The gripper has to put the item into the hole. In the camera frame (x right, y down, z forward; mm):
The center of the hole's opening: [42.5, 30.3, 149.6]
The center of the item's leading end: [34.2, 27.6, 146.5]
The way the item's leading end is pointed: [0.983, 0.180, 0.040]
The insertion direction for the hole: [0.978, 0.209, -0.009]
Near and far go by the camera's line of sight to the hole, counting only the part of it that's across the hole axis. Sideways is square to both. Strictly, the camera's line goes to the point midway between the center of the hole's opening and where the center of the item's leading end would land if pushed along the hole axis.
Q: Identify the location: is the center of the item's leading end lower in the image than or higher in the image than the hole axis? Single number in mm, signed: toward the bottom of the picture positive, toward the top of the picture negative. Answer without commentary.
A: -0.5

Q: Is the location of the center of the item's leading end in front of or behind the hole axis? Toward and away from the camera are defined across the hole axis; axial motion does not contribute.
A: in front

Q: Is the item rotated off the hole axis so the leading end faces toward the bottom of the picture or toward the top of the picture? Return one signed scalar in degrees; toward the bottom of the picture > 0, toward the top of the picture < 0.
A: -2.0

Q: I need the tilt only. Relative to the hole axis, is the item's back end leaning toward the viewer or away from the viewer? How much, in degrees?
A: toward, 2.5°
